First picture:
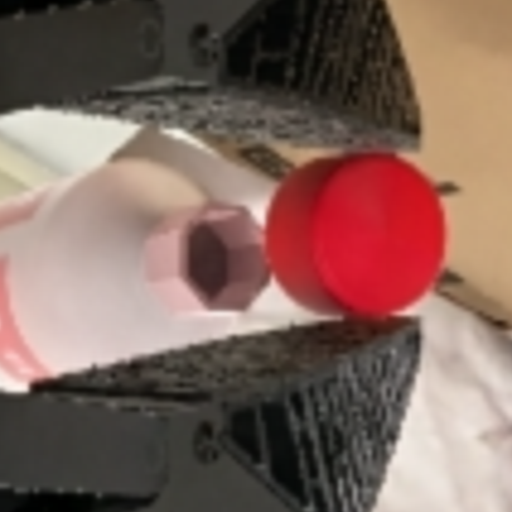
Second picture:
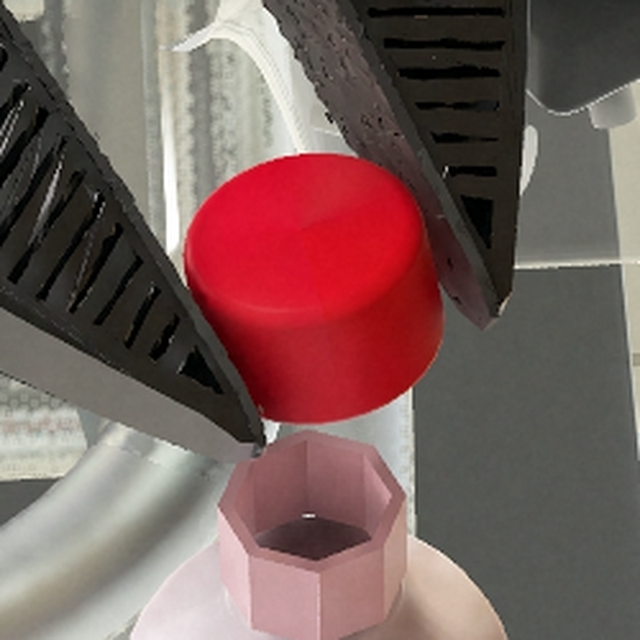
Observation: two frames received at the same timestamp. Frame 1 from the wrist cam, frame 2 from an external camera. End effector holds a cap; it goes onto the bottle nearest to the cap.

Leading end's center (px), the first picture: (330,236)
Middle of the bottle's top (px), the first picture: (226,256)
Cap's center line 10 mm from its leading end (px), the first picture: (364,235)
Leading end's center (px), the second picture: (323,342)
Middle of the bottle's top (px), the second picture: (313,499)
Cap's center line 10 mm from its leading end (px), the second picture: (308,270)
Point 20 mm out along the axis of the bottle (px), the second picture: (308,369)
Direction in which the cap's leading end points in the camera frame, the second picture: [0.20, 0.67, 0.72]
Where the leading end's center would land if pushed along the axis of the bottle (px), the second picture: (329,513)
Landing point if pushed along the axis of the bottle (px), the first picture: (239,253)
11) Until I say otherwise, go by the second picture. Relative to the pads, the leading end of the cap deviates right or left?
Left
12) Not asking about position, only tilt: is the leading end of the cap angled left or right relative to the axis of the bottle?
Right
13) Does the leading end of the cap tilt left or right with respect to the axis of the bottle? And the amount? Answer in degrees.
6.7° right
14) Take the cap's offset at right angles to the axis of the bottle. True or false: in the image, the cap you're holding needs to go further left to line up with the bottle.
True
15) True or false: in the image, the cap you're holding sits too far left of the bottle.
False
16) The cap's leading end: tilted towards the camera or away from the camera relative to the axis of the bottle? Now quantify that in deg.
2.9° towards
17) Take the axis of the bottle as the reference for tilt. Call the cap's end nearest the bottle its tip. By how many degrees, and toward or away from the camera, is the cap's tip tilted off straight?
2.9 degrees, toward the camera.
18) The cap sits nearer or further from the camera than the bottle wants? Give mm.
Nearer, 1.9 mm.
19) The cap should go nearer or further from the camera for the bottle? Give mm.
Further, 1.9 mm.
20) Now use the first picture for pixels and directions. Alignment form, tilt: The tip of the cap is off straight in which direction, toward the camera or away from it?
The tip is off straight by 6.4° away from the camera.
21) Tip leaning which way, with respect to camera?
Away from the camera.
